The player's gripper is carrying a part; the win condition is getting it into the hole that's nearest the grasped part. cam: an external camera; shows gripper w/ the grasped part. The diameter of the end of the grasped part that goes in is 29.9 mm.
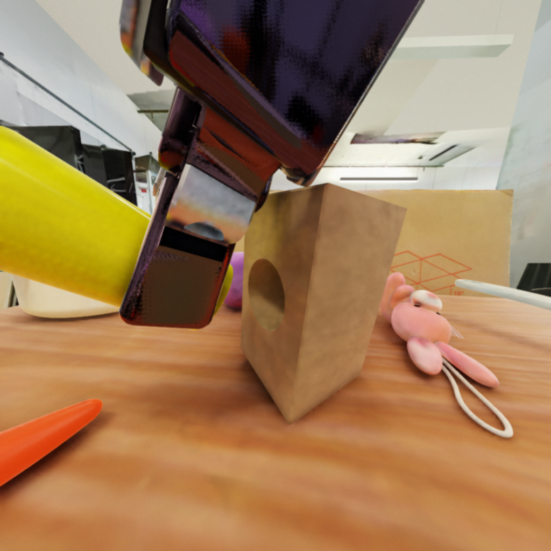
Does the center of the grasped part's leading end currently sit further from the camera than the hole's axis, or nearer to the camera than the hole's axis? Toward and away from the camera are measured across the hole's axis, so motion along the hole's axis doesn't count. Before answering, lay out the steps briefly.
Leading end at [211, 294], hole at [263, 294]
Gap along the axis ≈ 19.5 mm
Pushed straight in, it lands at [253, 288]
Its miss has a component of 8.7 px further from the camera
Scale that way ≈ 1.01 px/mm
Offset = 8.7 / 1.01 = 8.6 mm
=> further
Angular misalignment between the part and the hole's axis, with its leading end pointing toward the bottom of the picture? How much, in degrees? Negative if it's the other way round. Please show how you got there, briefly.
Leading end at [211, 294]
50 mm back along its center line: [33, 211]
If it were straight, that would be at [4, 324]
The difference has a component of 104.7 px toward the top of the picture
At about 3.92 px/mm, that's 104.7 / 3.92 = 26.7 mm
Its back end leans asin(26.7 / 50) = 32° that way, so its leading end points toward the bottom of the picture
=> 32
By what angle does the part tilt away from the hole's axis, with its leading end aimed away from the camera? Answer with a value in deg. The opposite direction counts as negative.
12
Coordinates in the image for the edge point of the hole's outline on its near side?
[284, 292]
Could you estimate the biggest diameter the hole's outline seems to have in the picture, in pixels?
73
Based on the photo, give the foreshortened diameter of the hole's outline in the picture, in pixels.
35
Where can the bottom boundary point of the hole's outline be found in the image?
[268, 330]
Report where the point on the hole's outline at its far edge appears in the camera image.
[248, 296]
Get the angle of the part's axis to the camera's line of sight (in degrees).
71
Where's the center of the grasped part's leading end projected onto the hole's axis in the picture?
[217, 302]
